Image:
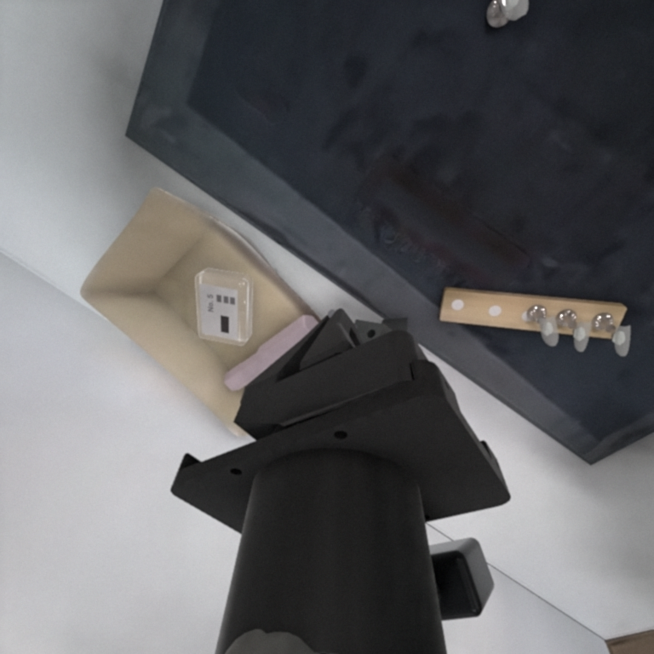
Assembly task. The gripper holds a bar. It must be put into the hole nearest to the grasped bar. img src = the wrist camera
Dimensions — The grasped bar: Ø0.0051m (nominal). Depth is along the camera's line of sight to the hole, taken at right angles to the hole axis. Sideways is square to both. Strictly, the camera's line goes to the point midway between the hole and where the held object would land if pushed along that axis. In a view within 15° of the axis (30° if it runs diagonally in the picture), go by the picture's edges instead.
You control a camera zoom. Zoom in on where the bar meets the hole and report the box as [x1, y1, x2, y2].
[310, 290, 410, 390]
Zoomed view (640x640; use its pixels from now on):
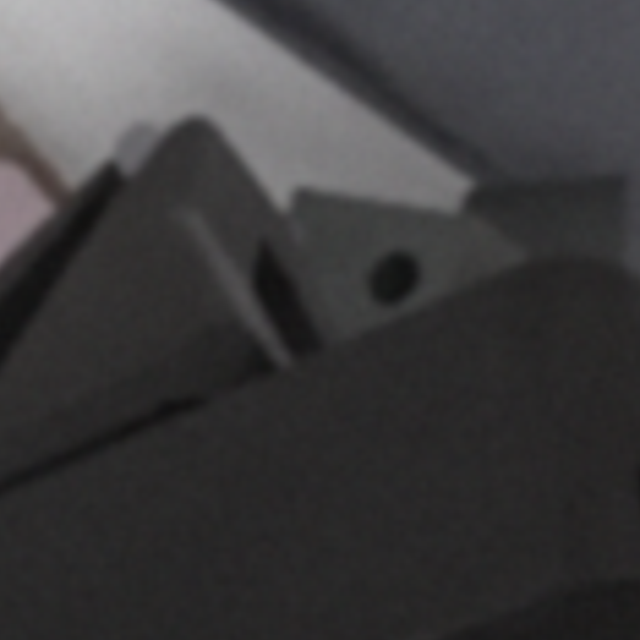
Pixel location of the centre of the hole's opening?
(394, 278)
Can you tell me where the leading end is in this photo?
(279, 244)
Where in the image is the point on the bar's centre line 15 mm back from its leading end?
(203, 193)
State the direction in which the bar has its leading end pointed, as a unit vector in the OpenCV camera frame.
[0.51, 0.31, 0.80]
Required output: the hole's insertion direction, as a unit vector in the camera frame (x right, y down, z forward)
[0.59, 0.37, 0.72]
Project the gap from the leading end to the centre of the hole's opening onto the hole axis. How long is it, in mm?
10.3 mm
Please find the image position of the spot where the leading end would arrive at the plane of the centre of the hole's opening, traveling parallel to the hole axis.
(336, 283)
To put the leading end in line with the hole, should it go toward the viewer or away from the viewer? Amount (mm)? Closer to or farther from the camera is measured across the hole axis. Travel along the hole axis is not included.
toward, 5.5 mm
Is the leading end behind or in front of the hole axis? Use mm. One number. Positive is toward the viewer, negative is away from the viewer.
-5.5
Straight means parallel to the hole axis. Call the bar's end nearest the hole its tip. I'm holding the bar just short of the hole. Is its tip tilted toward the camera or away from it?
Away from the camera.
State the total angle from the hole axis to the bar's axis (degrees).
7°
